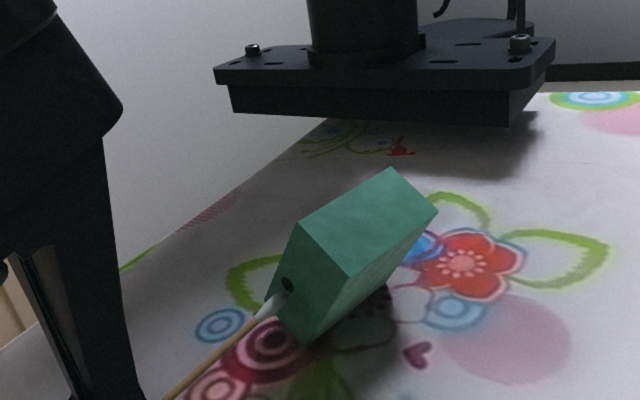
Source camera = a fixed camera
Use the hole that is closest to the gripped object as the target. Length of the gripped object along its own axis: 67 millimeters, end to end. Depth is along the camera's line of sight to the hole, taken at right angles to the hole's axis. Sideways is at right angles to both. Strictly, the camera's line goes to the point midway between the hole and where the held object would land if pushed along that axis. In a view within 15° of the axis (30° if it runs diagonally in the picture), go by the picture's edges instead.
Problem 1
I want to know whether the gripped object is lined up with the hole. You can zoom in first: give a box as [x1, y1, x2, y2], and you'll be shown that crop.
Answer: [170, 240, 300, 370]
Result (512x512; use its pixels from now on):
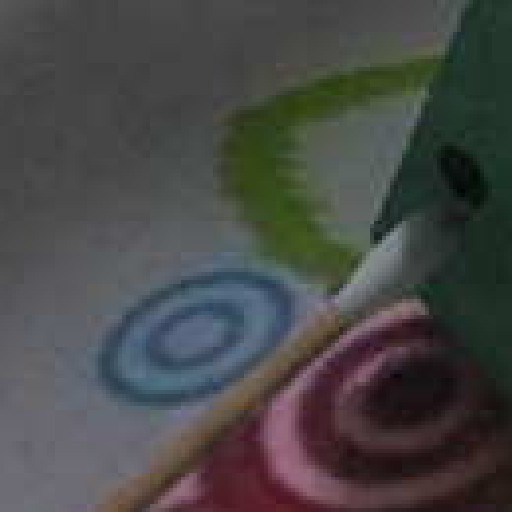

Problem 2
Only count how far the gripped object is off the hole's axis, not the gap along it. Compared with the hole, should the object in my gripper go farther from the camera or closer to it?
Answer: It should go closer to the camera.

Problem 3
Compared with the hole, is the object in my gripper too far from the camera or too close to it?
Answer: It's too far from the camera.

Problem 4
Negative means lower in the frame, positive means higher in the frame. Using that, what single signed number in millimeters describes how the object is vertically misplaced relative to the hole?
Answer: -1.8 mm

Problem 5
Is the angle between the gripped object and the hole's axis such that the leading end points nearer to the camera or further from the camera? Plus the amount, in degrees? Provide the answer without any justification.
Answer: nearer, 4°

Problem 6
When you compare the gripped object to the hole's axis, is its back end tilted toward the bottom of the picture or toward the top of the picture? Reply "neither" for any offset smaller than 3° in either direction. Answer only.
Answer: down

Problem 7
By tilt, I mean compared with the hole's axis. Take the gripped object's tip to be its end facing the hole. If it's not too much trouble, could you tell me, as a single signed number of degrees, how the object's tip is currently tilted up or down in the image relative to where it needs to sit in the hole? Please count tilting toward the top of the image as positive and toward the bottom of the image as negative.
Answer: +6°
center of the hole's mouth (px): (463, 176)
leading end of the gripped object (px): (460, 209)
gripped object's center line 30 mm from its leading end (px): (135, 500)
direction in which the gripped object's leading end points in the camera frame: [0.66, -0.52, 0.55]

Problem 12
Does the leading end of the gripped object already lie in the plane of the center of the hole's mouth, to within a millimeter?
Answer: yes
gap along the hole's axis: 0.7 mm
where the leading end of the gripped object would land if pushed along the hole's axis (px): (468, 204)
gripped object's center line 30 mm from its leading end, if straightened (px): (112, 453)
